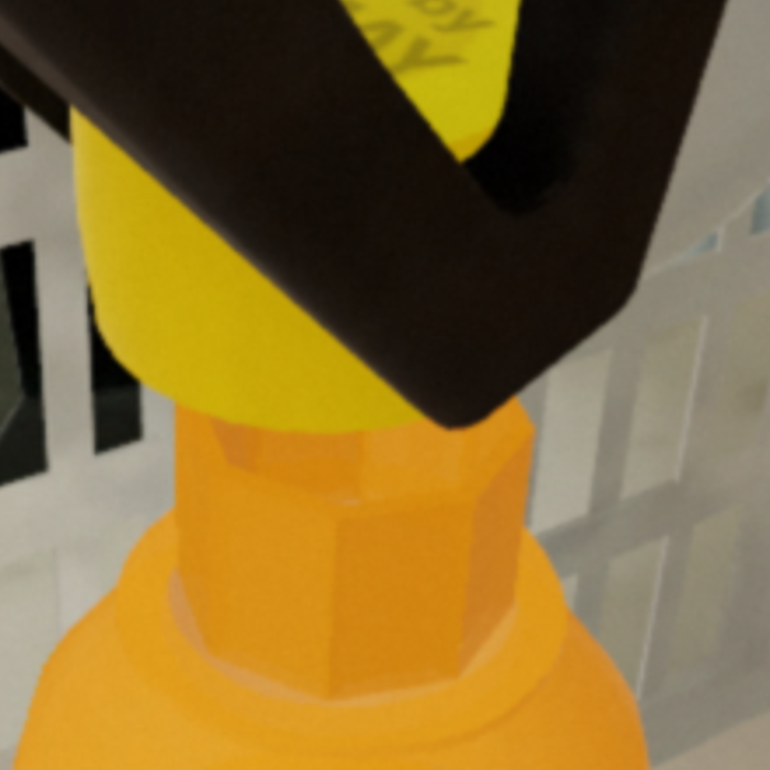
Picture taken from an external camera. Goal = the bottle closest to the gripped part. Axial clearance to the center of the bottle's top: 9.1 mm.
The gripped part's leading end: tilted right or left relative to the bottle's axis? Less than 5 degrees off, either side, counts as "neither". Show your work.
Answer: Leading end at [323, 294]
10 mm back along its center line: [320, 149]
If it were straight, that would be at [329, 146]
The difference has a component of 8.3 px left
At about 17.35 px/mm, that's 8.3 / 17.35 = 0.5 mm
Its back end leans asin(0.5 / 10) = 3° that way, so its leading end points right
=> neither
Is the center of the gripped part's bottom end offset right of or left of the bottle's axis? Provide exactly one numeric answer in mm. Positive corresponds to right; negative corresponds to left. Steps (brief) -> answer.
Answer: Leading end at [323, 294], bottle at [355, 409]
Gap along the axis ≈ 9.1 mm
Pushed straight on, it lands at [318, 416]
Its miss has a component of 37.2 px left
Scale that way ≈ 15.65 px/mm
Offset = 37.2 / 15.65 = 2.4 mm
=> -2.4
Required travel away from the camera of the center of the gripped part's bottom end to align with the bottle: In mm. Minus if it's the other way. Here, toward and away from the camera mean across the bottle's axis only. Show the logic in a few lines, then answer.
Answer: Leading end at [323, 294], bottle at [355, 409]
Gap along the axis ≈ 9.1 mm
Pushed straight on, it lands at [318, 416]
Its miss has a component of 9.3 px toward the camera
Scale that way ≈ 9.04 px/mm
Offset = 9.3 / 9.04 = 1.0 mm
=> 1.0
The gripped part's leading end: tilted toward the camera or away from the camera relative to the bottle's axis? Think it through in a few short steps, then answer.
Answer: Leading end at [323, 294]
10 mm back along its center line: [320, 149]
If it were straight, that would be at [329, 146]
The difference has a component of 3.1 px toward the camera
At about 8.44 px/mm, that's 3.1 / 8.44 = 0.4 mm
Its back end leans asin(0.4 / 10) = 2° that way, so its leading end points away from the camera
=> Away
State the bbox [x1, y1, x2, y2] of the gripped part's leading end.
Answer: [94, 174, 548, 433]
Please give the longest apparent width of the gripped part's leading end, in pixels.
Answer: 454 px
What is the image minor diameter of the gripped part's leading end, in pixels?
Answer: 259 px
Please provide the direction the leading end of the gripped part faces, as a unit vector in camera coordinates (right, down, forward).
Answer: [-0.06, 0.72, 0.69]
